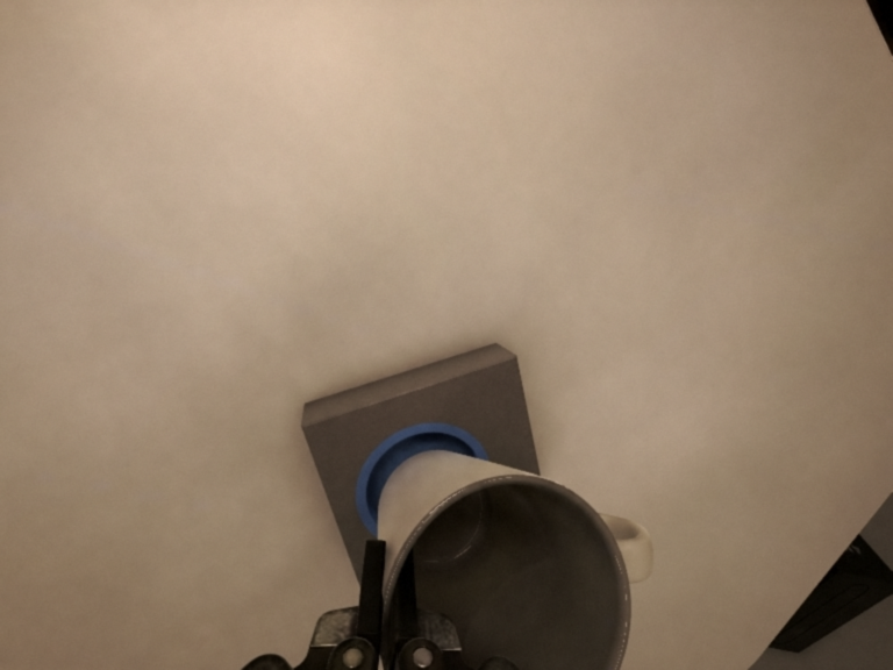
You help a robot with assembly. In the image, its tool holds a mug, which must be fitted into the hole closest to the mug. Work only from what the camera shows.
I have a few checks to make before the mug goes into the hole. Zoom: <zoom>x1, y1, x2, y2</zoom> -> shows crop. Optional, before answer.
<zoom>300, 320, 650, 670</zoom>
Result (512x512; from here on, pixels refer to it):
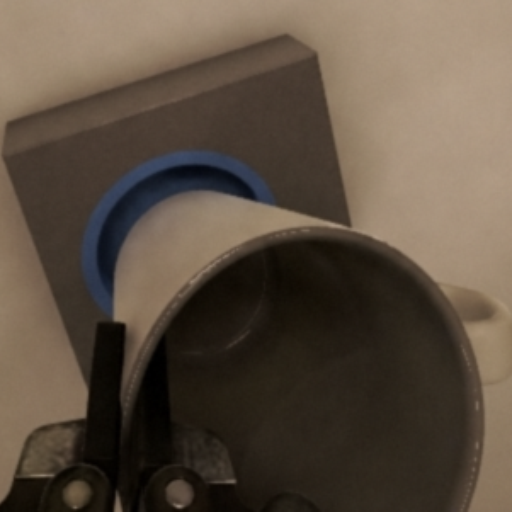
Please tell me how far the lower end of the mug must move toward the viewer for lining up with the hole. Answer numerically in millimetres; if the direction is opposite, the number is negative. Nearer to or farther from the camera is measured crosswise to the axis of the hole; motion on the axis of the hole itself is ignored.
6
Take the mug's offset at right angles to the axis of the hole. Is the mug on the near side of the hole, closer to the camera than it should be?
No
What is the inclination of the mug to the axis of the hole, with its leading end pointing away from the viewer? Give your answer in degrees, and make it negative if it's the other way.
20
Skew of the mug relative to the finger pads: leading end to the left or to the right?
left
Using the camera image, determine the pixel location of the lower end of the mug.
(198, 276)
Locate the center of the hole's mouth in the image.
(184, 245)
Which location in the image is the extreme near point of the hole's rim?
(156, 172)
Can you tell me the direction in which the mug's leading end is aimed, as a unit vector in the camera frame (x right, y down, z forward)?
[-0.22, 0.14, 0.97]
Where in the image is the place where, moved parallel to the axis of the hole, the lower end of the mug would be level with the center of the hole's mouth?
(190, 256)
